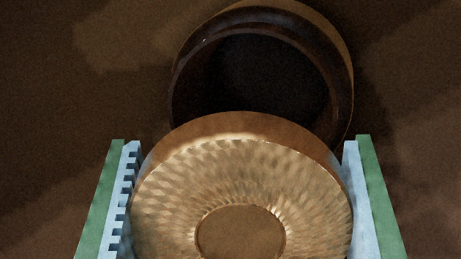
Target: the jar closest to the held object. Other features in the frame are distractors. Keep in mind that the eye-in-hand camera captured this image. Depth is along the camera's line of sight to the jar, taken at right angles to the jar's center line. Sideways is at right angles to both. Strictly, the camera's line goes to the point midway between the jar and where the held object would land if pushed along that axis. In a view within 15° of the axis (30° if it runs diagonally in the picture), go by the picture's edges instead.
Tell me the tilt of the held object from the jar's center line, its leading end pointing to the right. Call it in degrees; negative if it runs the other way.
-13
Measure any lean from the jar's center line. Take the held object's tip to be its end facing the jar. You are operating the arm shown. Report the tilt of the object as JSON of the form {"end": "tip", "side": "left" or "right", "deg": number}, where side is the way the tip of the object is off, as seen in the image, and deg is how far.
{"end": "tip", "side": "left", "deg": 13}
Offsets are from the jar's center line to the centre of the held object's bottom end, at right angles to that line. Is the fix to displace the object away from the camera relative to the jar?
No
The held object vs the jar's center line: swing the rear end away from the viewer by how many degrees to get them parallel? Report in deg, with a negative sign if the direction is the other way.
-6
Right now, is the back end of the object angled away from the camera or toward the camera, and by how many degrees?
Away from the camera, 6 degrees
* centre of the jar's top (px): [250, 114]
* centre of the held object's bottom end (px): [240, 202]
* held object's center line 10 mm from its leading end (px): [240, 228]
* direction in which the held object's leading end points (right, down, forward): [0.03, -0.51, 0.86]
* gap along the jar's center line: 13.4 mm
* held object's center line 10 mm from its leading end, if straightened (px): [233, 221]
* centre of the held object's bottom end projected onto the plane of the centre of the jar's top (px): [249, 180]
